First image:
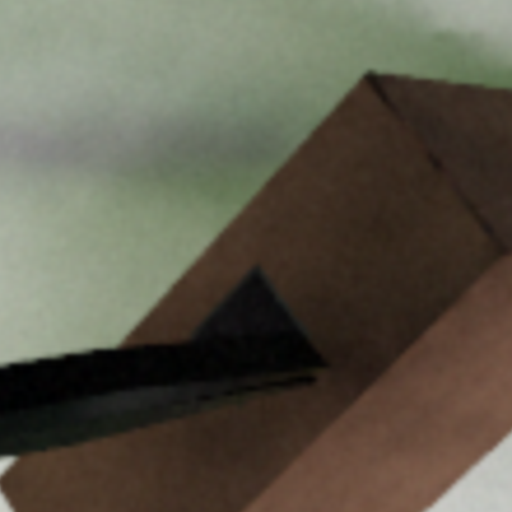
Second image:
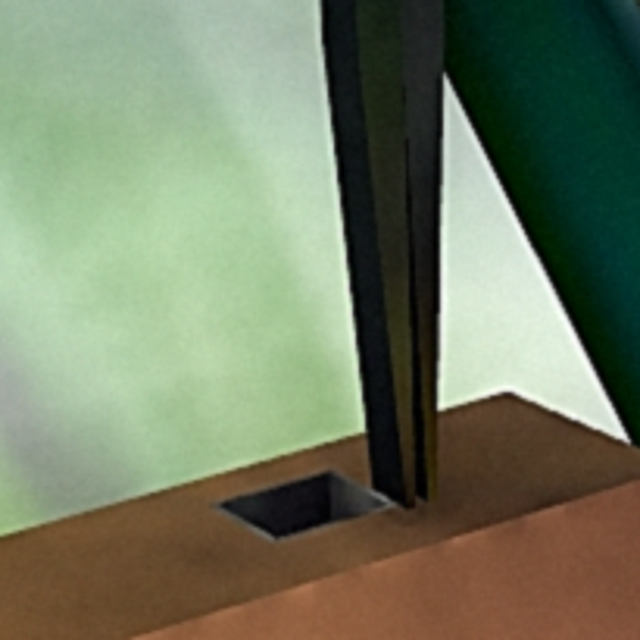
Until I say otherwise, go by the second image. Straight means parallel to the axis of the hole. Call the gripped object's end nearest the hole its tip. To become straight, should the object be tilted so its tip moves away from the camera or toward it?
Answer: It should be tilted so its tip moves toward the camera.
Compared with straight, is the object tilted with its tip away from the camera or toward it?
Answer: It's tilted with its tip away from the camera.
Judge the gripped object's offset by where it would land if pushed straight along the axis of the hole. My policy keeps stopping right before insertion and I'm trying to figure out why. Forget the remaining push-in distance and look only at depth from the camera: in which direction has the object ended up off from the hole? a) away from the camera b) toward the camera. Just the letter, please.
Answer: b
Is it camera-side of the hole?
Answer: Yes.
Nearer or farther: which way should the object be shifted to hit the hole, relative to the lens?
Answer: Farther
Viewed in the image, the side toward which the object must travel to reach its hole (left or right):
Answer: Left
